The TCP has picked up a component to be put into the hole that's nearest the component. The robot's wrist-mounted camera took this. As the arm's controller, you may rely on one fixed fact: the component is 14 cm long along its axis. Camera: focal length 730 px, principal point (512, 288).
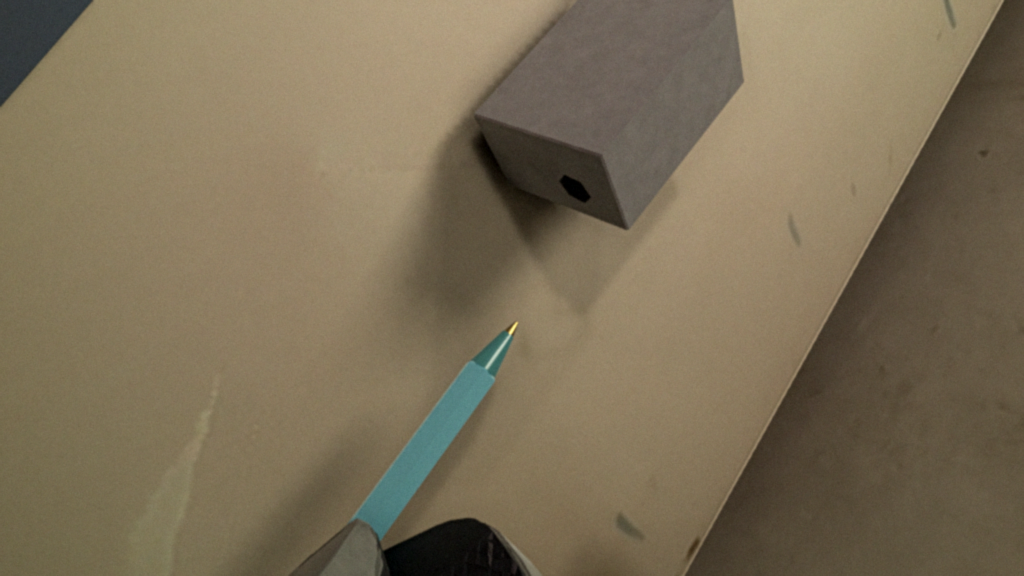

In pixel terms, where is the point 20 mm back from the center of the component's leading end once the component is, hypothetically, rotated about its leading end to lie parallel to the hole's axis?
(460, 392)
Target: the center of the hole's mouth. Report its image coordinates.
(574, 189)
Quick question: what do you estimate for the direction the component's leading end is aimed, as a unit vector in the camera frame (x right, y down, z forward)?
[0.56, -0.75, 0.34]
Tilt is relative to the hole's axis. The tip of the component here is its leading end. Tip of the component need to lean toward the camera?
Yes
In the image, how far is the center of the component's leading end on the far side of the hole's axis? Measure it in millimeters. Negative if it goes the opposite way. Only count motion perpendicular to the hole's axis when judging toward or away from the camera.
4
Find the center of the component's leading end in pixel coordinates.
(516, 322)
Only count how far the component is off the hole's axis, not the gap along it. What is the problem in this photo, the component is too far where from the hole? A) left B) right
B
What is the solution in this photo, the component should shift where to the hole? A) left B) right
A
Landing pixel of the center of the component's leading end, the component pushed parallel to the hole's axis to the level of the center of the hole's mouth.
(599, 218)
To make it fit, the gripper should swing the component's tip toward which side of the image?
Right
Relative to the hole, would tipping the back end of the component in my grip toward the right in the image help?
No
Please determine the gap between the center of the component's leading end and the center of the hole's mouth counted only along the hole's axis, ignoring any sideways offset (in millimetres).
32
